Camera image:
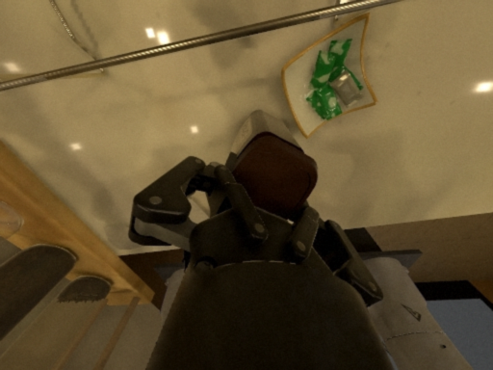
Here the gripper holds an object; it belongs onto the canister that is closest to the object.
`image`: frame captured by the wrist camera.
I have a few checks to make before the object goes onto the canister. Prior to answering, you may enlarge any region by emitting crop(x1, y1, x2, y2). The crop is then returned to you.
crop(170, 100, 350, 280)
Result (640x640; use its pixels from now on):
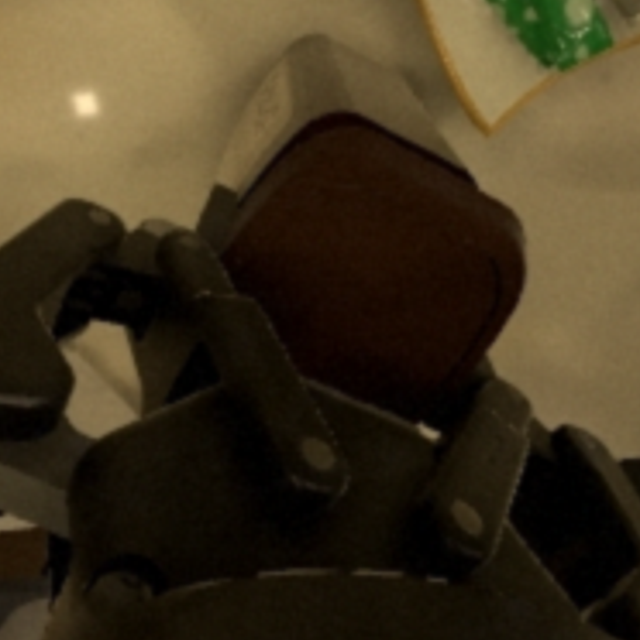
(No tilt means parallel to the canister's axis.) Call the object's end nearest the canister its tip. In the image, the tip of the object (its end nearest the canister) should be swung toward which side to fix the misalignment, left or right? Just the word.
left
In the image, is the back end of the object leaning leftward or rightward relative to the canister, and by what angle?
Leftward, 7.0°
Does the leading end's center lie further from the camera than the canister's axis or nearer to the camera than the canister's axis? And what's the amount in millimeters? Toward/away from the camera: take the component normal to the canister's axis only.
further, 0.6 mm
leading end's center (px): [327, 320]
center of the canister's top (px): [322, 281]
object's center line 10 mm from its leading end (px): [326, 345]
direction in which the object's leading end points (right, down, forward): [0.12, -0.59, 0.80]
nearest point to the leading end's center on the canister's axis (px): [327, 319]
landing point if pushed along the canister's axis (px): [322, 282]
